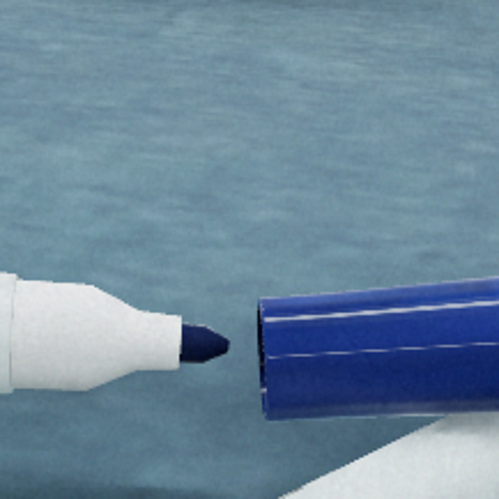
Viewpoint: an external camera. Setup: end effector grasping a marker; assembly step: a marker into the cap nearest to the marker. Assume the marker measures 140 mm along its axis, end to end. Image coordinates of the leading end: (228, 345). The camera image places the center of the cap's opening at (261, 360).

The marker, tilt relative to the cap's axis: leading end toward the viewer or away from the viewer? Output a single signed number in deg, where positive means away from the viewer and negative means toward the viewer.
2.1
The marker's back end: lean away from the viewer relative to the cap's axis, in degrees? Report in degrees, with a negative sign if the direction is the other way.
-2.1
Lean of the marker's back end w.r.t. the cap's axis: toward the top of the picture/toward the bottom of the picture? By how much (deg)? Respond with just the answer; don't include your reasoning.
Up, 6.8°
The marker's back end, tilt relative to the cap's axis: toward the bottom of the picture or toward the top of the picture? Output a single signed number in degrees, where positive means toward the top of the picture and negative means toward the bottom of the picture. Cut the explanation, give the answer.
6.8
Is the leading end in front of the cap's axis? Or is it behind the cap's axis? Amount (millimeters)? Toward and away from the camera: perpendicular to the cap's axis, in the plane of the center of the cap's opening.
Unclear from this view: probably between 8.0 mm in front and 14.0 mm behind. A closer look or another angle would help.
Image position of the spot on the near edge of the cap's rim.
(264, 360)
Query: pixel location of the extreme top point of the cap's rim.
(258, 306)
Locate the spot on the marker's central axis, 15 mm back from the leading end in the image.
(105, 339)
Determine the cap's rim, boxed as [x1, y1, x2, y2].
[257, 306, 266, 413]
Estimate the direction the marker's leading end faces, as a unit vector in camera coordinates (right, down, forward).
[1.00, 0.05, 0.00]
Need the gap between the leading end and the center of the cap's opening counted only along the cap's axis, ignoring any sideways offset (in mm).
3.9 mm
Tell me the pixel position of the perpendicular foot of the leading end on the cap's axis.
(229, 362)
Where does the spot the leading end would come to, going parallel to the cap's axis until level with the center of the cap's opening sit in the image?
(260, 343)
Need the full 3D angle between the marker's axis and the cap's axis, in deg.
7.1°
